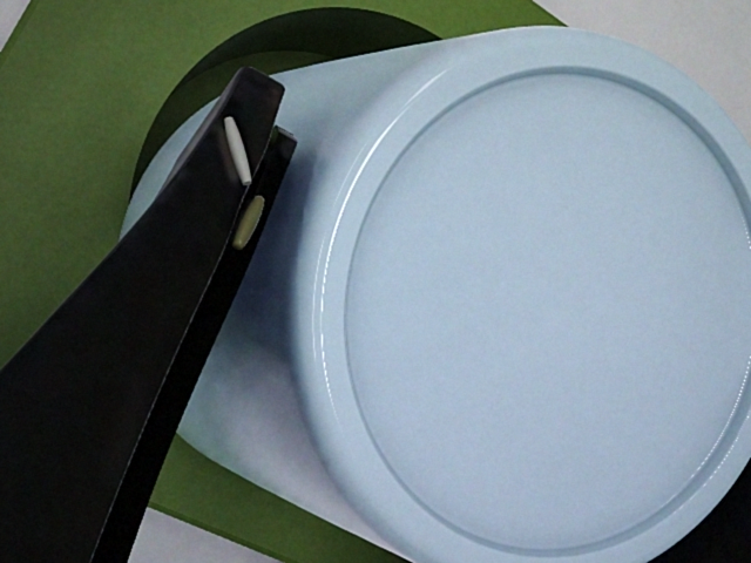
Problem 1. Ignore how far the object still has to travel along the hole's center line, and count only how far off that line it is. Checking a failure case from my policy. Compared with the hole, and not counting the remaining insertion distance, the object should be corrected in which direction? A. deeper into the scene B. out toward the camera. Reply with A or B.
A
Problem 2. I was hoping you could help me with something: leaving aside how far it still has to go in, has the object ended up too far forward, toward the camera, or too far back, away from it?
forward
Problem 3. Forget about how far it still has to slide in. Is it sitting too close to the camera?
Yes
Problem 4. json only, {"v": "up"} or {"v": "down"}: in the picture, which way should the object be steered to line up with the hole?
{"v": "up"}
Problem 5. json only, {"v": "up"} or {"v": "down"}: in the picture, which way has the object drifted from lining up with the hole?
{"v": "down"}
